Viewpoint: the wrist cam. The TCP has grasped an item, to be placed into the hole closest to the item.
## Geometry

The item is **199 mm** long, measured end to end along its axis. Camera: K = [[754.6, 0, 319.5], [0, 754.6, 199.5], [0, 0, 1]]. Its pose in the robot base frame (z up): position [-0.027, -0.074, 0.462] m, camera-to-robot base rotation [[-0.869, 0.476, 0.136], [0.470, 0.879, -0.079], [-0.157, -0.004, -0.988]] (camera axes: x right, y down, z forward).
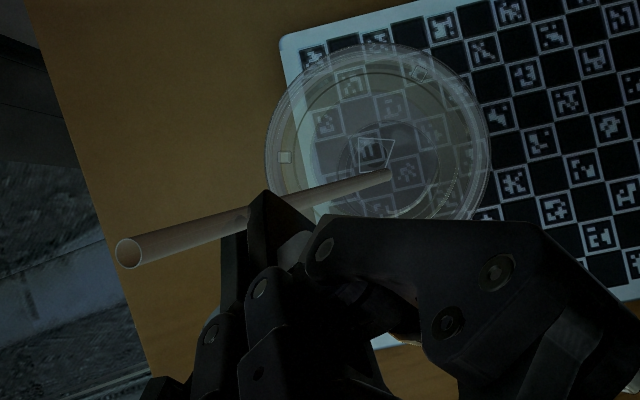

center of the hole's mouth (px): (374, 151)
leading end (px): (385, 174)
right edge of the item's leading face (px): (392, 174)
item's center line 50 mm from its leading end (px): (352, 184)
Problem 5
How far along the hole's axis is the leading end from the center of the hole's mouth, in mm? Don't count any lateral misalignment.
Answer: Hard to tell when looking along the axis: probably 0 to 23 mm. A look from the side would help.
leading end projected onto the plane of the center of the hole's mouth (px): (386, 174)
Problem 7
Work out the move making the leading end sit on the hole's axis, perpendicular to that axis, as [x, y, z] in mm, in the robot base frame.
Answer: [-0.4, -11.5, 0.0]
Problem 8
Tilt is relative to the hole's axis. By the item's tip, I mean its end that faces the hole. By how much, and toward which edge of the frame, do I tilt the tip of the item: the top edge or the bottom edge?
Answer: 6° toward the bottom edge
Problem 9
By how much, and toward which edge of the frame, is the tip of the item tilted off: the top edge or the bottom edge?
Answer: 6° toward the top edge
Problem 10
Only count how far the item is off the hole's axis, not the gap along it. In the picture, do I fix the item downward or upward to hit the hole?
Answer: Fix it upward in the picture.
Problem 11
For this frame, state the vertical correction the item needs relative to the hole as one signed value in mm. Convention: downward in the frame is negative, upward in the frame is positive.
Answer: +10.3 mm
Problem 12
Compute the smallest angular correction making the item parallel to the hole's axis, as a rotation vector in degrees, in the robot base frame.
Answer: [1, -12, 0]
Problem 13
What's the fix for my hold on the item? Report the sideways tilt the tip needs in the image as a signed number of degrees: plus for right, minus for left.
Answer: -10°
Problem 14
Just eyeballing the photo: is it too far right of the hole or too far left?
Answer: It's too far right.
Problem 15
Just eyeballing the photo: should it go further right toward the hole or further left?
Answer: It should go further left.
